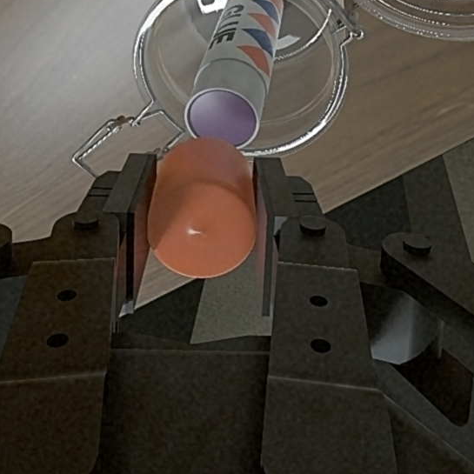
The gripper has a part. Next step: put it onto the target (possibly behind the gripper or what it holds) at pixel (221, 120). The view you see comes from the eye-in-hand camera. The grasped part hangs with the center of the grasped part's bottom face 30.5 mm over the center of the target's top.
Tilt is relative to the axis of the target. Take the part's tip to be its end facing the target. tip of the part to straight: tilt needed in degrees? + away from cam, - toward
-15°
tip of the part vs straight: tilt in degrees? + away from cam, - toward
+15°
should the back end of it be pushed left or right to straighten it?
left
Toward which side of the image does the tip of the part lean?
Left
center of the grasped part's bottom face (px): (204, 181)
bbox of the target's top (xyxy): [184, 87, 259, 151]
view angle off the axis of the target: 36 degrees
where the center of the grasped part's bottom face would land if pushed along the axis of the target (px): (222, 119)
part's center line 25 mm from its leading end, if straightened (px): (184, 250)
